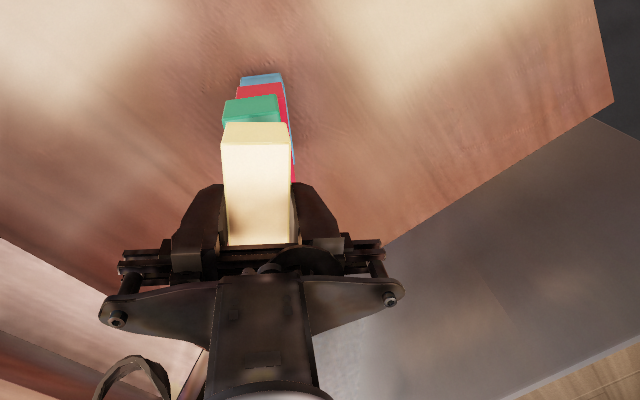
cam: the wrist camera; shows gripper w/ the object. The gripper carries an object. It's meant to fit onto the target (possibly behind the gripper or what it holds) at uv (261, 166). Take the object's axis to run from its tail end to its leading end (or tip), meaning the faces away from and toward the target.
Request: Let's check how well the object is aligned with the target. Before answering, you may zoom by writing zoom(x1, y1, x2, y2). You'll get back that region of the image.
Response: zoom(140, 50, 360, 270)
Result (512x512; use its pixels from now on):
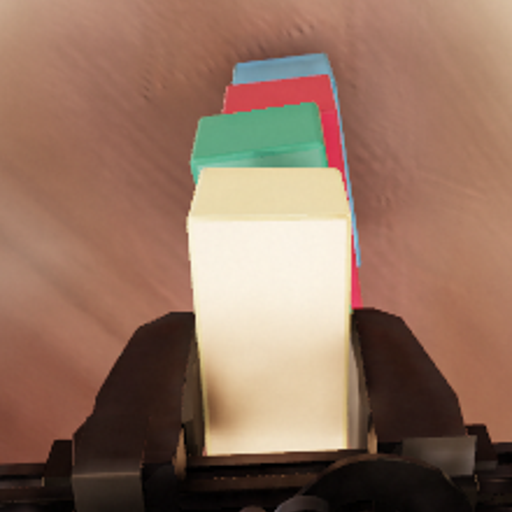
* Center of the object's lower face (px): [275, 301]
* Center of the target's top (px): [281, 270]
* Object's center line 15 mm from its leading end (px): [276, 332]
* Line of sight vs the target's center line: 29°
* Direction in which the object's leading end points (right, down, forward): [-0.16, -0.48, 0.86]
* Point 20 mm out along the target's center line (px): [283, 314]
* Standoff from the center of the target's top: 15 mm
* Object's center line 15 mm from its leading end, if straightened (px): [275, 338]
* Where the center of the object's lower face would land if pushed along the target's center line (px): [274, 268]

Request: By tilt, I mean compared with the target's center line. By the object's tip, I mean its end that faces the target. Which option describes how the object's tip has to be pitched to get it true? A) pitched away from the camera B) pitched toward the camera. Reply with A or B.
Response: B

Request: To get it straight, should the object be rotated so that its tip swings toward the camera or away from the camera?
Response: Toward the camera

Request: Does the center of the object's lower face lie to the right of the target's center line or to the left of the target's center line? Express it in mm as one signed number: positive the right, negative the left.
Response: -2

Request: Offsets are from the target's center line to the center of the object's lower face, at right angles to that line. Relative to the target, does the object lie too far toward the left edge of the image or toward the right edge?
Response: It lies too far toward the left edge.

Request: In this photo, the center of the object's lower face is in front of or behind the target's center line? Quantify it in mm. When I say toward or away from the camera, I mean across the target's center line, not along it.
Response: 1 mm in front

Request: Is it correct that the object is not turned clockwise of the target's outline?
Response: No

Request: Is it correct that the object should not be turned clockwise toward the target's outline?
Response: Yes
